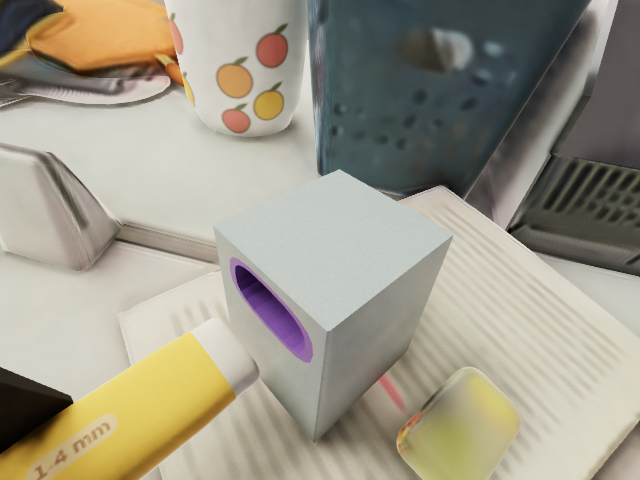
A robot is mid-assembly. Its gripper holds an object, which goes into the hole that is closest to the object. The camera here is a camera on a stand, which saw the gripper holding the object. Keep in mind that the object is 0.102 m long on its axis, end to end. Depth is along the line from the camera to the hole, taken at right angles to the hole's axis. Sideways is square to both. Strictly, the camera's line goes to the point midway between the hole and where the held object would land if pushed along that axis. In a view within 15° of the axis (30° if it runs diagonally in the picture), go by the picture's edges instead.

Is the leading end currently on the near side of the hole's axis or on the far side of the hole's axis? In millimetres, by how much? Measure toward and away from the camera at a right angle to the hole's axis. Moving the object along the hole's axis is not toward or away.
far side, 19 mm
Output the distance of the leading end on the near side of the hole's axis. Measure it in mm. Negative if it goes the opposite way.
-19
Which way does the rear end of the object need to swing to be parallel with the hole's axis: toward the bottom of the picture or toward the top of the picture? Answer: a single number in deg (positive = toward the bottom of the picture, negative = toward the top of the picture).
-2
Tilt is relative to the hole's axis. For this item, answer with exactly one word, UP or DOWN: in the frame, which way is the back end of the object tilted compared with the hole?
DOWN
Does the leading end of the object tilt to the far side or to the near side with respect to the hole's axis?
near side
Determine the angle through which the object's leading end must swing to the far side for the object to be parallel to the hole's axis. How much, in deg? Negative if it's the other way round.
+4
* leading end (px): [238, 344]
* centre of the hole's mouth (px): [267, 307]
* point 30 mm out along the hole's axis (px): [165, 372]
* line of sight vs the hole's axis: 70°
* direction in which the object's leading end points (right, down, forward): [0.73, -0.46, 0.50]
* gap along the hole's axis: 8 mm
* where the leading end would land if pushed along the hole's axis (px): [258, 331]
